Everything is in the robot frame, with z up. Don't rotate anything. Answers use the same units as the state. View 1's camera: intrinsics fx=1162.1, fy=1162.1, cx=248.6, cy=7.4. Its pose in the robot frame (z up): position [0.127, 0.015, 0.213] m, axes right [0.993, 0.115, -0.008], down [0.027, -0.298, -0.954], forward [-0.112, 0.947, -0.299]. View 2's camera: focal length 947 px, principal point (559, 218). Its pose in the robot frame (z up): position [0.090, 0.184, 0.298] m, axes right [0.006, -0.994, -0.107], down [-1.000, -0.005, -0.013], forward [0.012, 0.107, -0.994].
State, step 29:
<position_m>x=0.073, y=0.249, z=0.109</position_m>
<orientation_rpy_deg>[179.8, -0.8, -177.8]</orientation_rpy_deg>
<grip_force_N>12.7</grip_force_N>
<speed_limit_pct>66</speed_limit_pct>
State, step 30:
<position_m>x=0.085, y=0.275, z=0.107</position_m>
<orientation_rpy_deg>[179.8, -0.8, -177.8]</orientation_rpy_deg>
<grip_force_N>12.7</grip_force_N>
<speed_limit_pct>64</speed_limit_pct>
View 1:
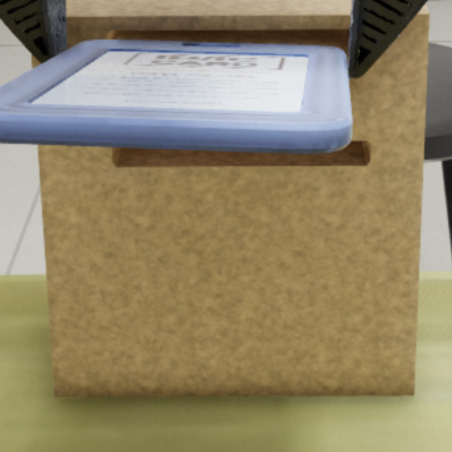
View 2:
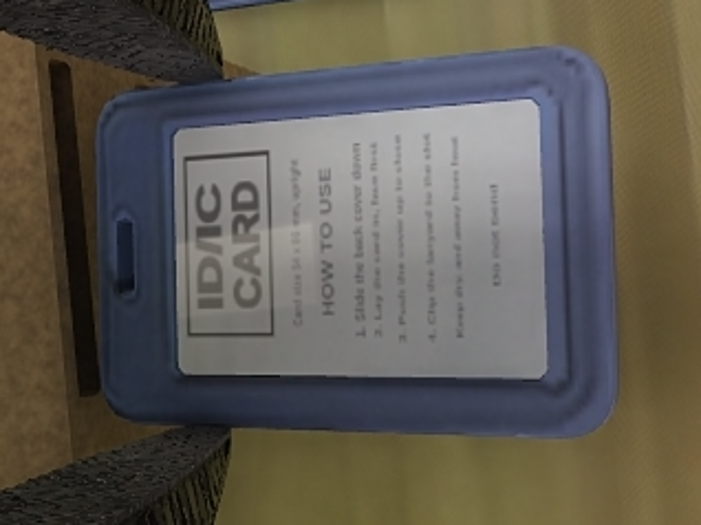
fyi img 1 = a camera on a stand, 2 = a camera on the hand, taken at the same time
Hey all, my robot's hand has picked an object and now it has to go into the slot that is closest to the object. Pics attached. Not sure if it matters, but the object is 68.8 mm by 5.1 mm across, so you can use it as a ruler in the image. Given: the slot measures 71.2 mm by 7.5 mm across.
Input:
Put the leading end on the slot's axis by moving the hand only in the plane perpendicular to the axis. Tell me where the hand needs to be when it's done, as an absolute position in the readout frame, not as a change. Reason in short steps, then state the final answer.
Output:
Now at x=0.085, y=0.275, z=0.107
Move by x=0.007, y=0.001, z=0.000
x: 0.085 + 0.007 = 0.092
y: 0.275 + 0.001 = 0.276
z: 0.107 + 0.000 = 0.107
=> x=0.092, y=0.276, z=0.107
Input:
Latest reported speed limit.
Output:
64%
